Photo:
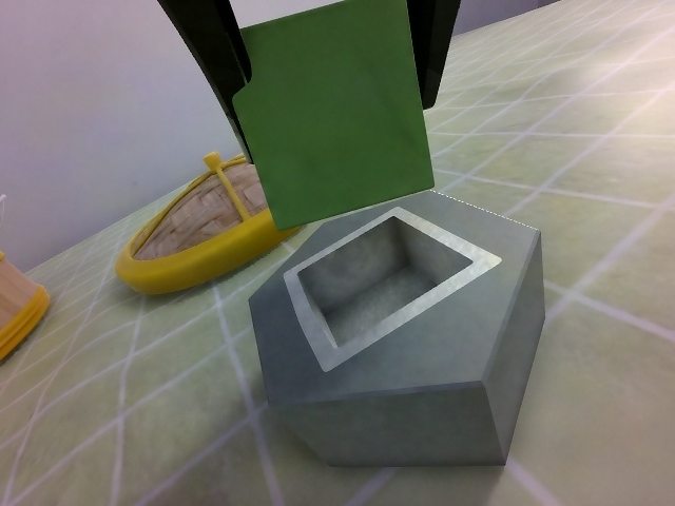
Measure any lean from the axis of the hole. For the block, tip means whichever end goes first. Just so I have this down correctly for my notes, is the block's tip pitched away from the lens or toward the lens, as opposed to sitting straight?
Toward
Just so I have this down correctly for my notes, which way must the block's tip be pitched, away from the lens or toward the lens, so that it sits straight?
Away
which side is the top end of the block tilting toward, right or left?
right
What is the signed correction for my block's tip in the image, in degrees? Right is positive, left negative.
9.7°
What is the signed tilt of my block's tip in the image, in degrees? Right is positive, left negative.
-9.7°
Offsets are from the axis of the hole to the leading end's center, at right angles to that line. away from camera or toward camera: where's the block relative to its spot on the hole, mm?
away from camera, 8.6 mm
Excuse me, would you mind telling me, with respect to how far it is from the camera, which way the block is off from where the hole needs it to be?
Too far from the camera
